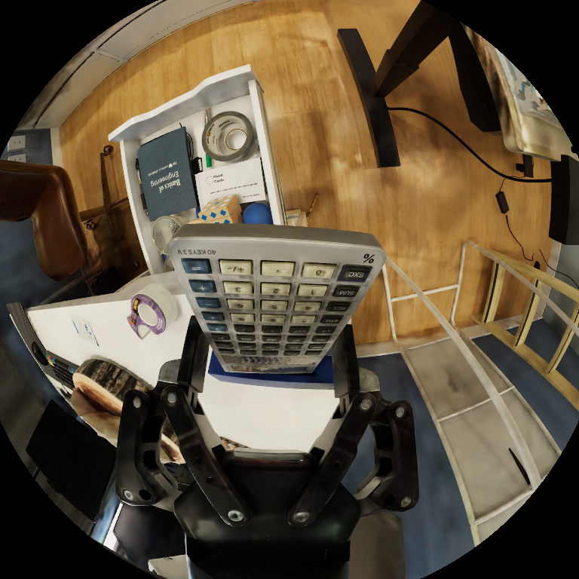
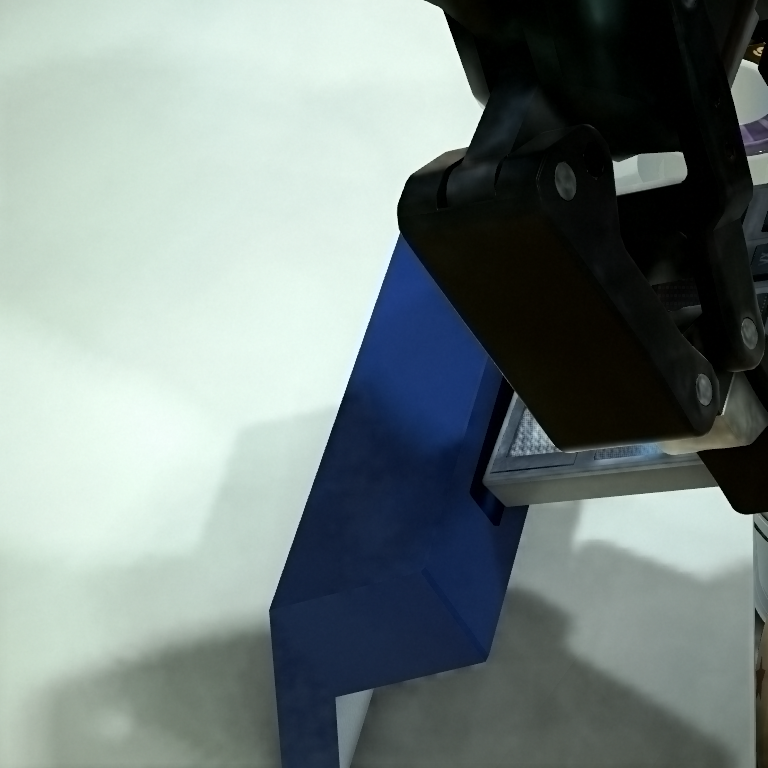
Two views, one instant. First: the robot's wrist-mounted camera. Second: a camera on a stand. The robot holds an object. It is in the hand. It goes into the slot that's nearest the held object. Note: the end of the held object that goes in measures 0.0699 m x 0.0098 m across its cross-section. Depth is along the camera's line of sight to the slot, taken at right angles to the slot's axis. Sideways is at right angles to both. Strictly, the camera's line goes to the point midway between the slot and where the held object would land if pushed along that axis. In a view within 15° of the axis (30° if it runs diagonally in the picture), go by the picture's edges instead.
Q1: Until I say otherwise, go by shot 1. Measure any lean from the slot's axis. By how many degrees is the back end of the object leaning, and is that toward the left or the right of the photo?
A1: 9°, toward the right.
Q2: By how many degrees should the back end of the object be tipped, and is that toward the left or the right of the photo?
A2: 9°, toward the left.
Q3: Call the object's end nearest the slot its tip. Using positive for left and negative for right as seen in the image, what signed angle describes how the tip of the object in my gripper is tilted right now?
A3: 9°
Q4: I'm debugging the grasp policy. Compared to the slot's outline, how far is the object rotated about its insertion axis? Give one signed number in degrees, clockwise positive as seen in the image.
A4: -6°
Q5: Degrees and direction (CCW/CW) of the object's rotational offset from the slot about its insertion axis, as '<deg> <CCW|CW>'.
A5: 6 CCW
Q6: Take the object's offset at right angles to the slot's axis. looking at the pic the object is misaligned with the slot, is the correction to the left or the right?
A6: to the right
